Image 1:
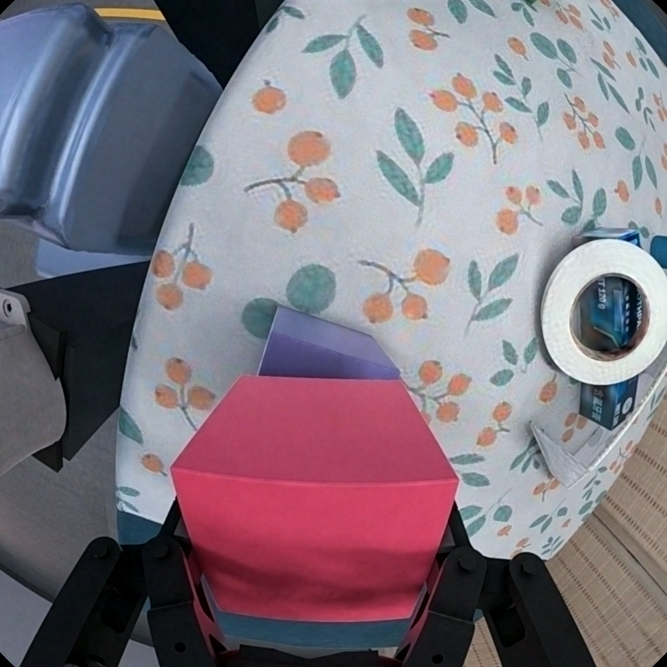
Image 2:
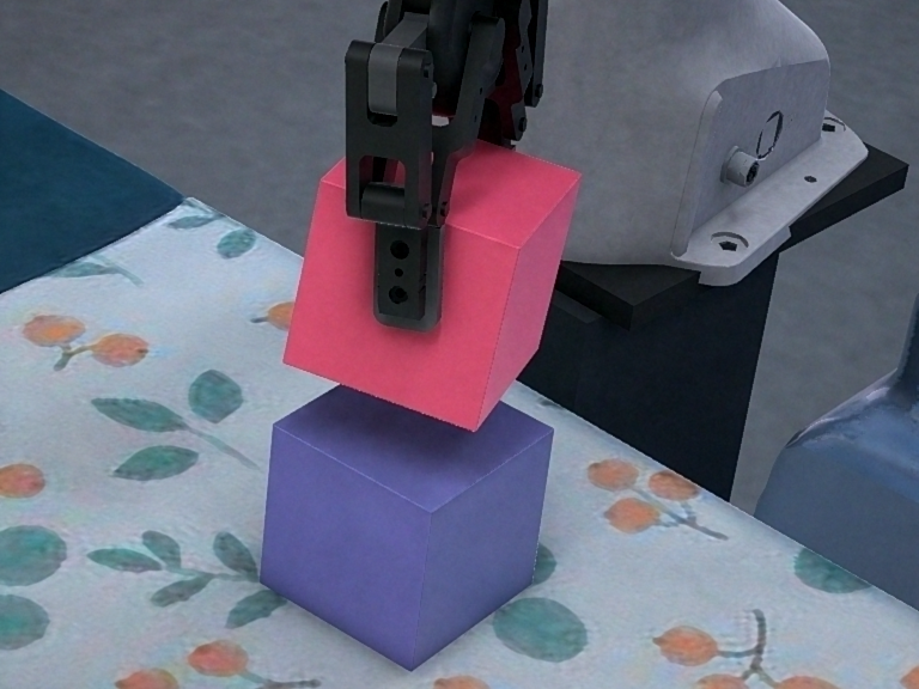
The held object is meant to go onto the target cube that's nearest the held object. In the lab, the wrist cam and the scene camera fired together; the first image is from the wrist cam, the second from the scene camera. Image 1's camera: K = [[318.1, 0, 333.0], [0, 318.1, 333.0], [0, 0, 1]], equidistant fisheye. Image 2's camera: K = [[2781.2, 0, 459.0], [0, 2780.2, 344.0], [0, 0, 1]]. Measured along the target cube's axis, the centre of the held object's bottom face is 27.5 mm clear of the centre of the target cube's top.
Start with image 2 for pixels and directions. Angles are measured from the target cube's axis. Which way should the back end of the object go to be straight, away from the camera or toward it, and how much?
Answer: Toward the camera, 5 degrees.
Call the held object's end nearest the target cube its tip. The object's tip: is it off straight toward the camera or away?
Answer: Toward, by 5°.
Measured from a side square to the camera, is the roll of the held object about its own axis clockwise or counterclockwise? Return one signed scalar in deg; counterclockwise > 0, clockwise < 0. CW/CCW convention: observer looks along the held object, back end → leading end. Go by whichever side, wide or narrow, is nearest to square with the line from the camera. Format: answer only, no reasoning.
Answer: -14
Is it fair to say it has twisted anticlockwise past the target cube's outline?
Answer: Yes
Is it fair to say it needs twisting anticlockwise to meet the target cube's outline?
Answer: No
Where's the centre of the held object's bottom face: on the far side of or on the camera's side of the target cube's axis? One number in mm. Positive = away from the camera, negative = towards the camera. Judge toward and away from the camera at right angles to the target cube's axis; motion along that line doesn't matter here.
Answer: 1.6
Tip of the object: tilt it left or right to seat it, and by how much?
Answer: Right by 5°
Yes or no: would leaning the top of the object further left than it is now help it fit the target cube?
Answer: yes
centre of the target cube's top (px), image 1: x=316, y=412
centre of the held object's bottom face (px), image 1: x=319, y=448
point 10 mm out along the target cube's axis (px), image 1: x=317, y=421
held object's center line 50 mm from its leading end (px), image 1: x=314, y=525
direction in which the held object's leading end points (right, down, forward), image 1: [-0.01, -0.21, 0.98]
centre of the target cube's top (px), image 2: x=414, y=425
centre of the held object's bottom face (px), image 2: x=412, y=356
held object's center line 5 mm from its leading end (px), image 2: x=415, y=343
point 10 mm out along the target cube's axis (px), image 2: x=417, y=402
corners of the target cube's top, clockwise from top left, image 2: x=270, y=423, x=399, y=345, x=556, y=428, x=431, y=512
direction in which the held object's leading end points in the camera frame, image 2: [-0.20, 0.86, 0.47]
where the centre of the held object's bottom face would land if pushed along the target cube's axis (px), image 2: x=405, y=421
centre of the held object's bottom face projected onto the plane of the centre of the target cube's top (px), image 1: x=315, y=418
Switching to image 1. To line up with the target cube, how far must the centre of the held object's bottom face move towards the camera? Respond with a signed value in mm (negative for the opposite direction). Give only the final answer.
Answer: 3.8
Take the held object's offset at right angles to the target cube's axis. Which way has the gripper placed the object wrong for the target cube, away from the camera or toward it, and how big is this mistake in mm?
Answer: Away from the camera, 3.8 mm.
